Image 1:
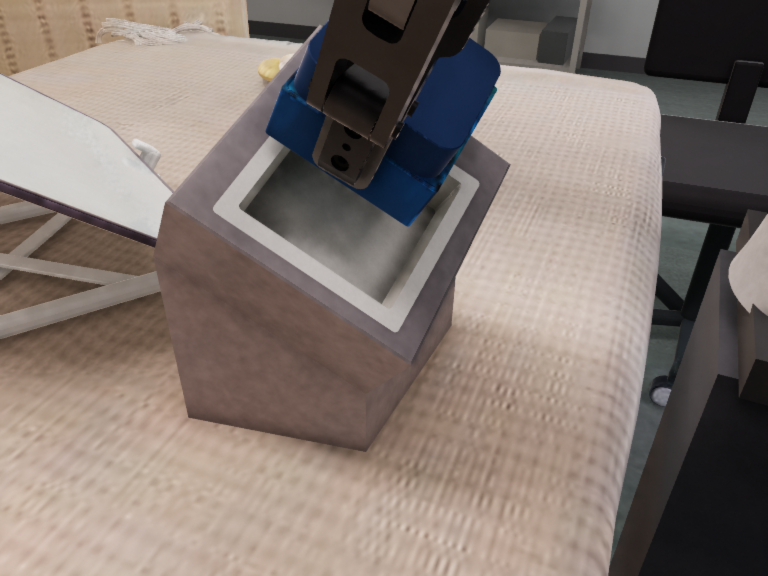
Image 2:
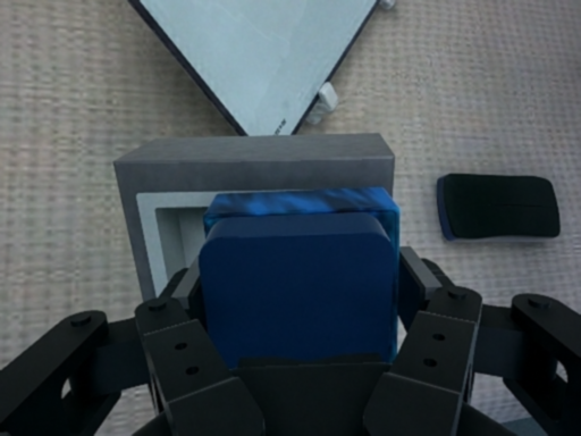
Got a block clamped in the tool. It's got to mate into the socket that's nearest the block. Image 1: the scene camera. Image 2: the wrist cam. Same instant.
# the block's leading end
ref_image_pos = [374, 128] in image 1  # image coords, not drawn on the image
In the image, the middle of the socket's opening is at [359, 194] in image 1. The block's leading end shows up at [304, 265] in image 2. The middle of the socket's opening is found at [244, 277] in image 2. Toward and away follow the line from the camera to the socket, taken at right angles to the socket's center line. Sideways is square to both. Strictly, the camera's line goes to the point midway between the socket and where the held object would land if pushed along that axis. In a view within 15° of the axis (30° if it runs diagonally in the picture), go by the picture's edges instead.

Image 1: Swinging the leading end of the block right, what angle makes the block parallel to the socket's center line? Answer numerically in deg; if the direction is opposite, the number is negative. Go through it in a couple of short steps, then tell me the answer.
Leading end at [374, 128]
10 mm back along its center line: [384, 112]
If it were straight, that would be at [384, 114]
The difference has a component of 1.1 px left
At about 2.64 px/mm, that's 1.1 / 2.64 = 0.4 mm
Its back end leans asin(0.4 / 10) = 2° that way, so its leading end points right
=> -2
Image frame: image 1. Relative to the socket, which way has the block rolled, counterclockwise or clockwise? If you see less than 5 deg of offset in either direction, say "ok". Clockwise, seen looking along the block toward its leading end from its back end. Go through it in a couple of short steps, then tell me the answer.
Across its leading end, its midline runs from [305, 82] to [442, 174]
Matched to the socket, that would run from [305, 82] to [442, 174]
So it's rolled about 0°
=> ok
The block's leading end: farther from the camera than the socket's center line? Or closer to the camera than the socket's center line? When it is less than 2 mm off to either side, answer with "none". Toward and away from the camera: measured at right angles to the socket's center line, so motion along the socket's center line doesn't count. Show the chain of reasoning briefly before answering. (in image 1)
Image 1: leading end at [374, 128], socket at [359, 194]
Image 2: leading end at [304, 265], socket at [244, 277]
Let g be the gap along the axis, d the offset away from image 1's camera, and s the offset to the right in image 1
s ≈ -9.6 mm
In image 1 it looks 24.3 mm out along the axis: 0.6 g + 0.8 d + 0.03 s = 24.3
In image 2 it looks -12.4 mm out along the axis: 0.55 g - 0.29 d + 0.79 s = -12.4
Solving: g = 5.3 mm, d = 26.7 mm
=> farther
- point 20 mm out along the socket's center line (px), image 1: [379, 167]
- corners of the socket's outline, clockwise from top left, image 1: [328, 88], [461, 184], [393, 312], [236, 206]
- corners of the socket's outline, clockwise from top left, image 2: [154, 206], [323, 205], [323, 340], [178, 337]
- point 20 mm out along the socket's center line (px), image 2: [235, 304]
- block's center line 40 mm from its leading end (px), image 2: [309, 323]
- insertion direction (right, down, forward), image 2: [0.07, -0.39, 0.92]
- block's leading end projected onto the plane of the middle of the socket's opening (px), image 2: [305, 259]
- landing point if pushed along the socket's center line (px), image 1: [370, 136]
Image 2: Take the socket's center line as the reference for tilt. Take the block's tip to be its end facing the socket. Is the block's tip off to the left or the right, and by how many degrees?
The left, 4°
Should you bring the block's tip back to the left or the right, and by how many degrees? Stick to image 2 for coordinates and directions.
The right, 4°
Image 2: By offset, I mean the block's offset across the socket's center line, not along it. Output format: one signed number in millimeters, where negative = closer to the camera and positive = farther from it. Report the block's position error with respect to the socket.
-15.3
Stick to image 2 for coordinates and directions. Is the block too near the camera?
Yes
